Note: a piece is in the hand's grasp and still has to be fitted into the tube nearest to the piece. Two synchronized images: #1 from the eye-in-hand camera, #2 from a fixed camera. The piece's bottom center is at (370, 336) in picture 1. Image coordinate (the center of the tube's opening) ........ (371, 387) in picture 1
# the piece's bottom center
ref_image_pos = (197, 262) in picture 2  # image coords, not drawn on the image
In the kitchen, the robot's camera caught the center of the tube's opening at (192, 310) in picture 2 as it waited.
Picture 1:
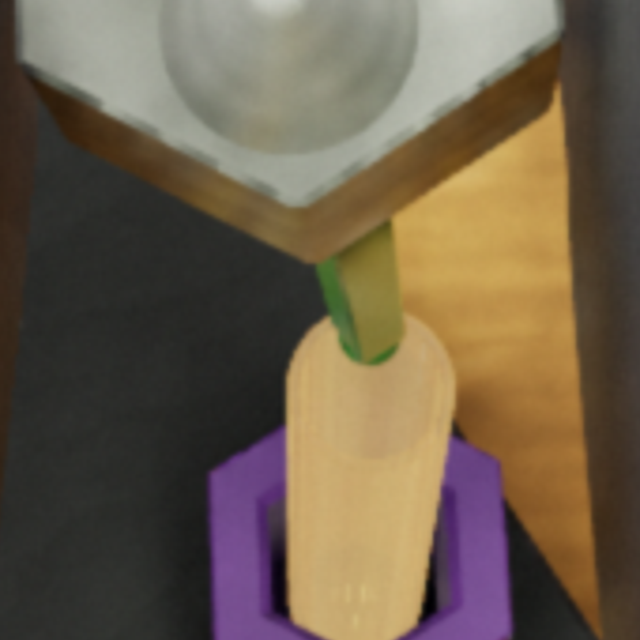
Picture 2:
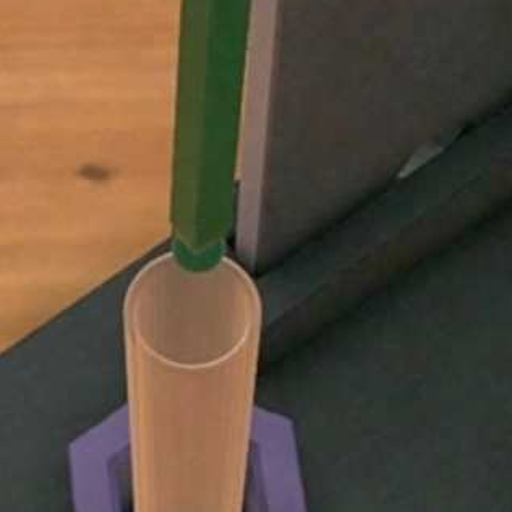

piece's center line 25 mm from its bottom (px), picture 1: (362, 294)
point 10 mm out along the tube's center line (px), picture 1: (374, 349)
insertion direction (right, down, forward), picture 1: [0.00, 0.48, 0.87]
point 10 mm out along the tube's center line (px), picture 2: (193, 266)
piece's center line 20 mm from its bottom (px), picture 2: (207, 122)
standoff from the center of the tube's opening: 0.0119 m
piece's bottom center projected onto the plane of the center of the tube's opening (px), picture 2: (195, 314)
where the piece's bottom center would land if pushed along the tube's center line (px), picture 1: (367, 381)

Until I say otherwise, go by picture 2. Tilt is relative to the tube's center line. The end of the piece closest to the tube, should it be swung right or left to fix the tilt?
It should be swung right.

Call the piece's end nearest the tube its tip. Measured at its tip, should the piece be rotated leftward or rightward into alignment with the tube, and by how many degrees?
Rightward, 1.5°

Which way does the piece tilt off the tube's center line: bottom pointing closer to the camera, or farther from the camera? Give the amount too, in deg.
10.1° closer

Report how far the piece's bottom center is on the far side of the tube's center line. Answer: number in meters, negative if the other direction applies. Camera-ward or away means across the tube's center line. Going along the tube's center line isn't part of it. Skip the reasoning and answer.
-0.0004

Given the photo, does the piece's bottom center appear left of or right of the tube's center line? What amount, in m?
0.0003 m right
